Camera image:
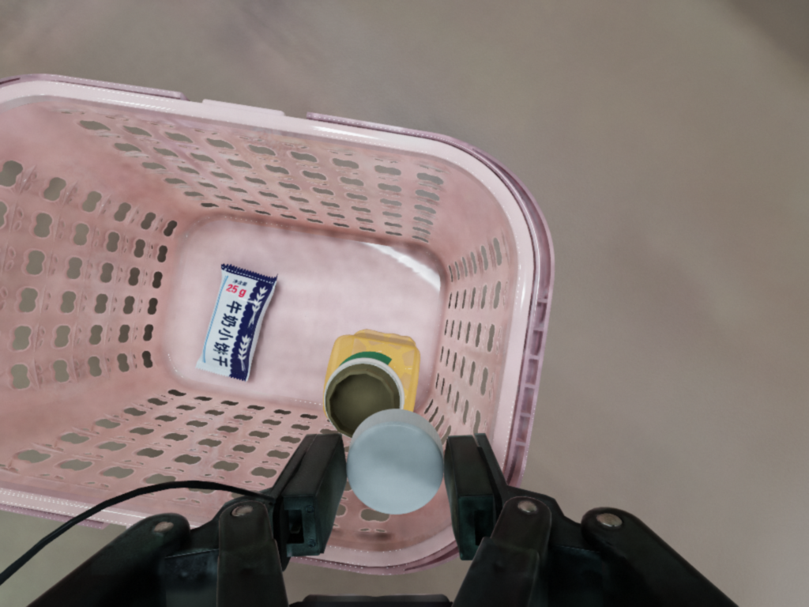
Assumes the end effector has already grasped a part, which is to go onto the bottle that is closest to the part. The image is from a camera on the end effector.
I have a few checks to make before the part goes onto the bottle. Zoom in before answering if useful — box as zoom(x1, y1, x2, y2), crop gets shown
zoom(240, 300, 510, 570)
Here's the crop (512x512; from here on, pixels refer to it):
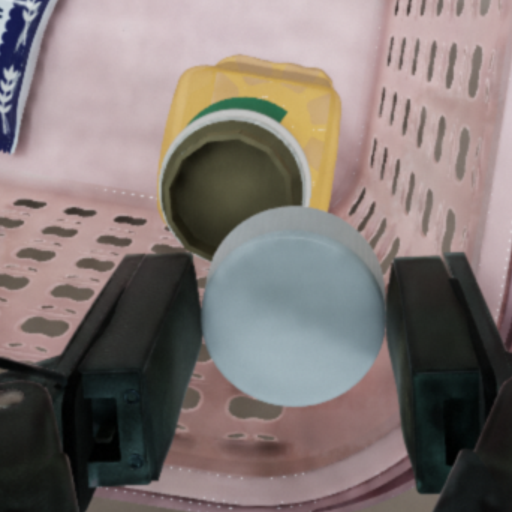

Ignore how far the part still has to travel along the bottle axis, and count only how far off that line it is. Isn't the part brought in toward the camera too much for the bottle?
No

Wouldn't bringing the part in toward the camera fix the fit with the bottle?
Yes

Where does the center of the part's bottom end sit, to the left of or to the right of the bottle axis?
right

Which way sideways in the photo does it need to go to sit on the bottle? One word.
left

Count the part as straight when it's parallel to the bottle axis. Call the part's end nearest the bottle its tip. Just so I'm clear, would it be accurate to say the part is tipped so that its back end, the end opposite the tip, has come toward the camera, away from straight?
No
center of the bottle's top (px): [228, 198]
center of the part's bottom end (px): [295, 291]
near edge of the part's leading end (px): [320, 208]
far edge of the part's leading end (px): [271, 371]
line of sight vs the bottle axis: 14 deg
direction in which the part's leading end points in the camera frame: [0.02, -0.12, 0.99]
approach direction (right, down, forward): [0.01, 0.03, 1.00]
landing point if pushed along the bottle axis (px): [298, 254]
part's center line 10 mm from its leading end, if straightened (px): [293, 308]
